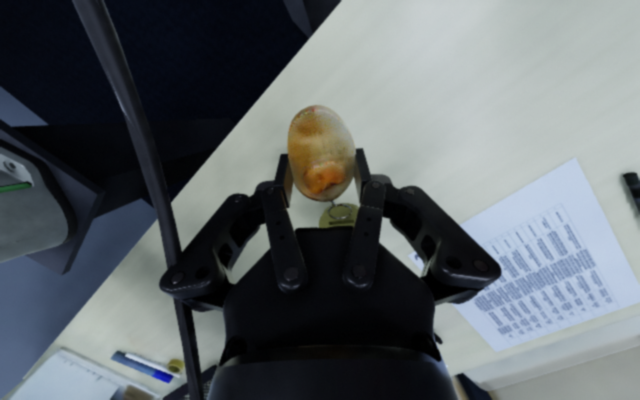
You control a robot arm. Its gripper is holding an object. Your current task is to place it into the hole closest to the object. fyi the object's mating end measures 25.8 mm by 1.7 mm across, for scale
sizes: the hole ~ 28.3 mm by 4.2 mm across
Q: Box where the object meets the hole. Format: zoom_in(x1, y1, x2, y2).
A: zoom_in(290, 150, 390, 250)
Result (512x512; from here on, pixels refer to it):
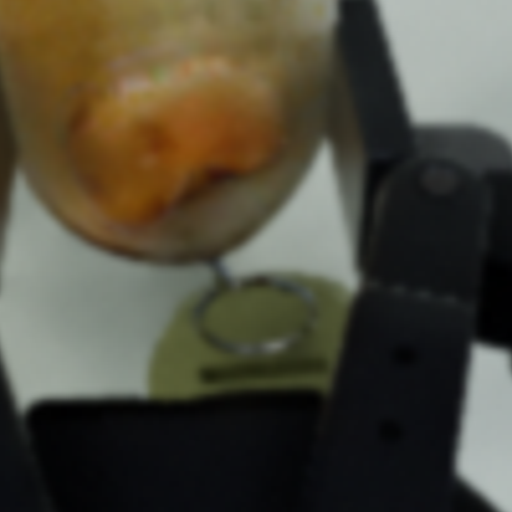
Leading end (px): (260, 351)
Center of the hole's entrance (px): (262, 370)
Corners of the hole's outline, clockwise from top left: (197, 368), (327, 356), (329, 373), (197, 384)
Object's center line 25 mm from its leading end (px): (250, 281)
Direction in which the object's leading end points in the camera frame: [0.15, 0.62, 0.77]
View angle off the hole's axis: 32 deg
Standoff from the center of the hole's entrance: 3.9 mm
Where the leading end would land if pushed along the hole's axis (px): (261, 361)
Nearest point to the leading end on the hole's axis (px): (260, 361)
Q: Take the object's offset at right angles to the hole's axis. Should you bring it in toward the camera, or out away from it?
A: In toward the camera
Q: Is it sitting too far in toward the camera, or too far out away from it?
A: Too far out away from it
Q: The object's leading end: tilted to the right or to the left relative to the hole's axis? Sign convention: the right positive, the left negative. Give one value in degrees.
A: -1
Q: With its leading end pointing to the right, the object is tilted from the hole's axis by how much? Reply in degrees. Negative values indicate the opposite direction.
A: -1
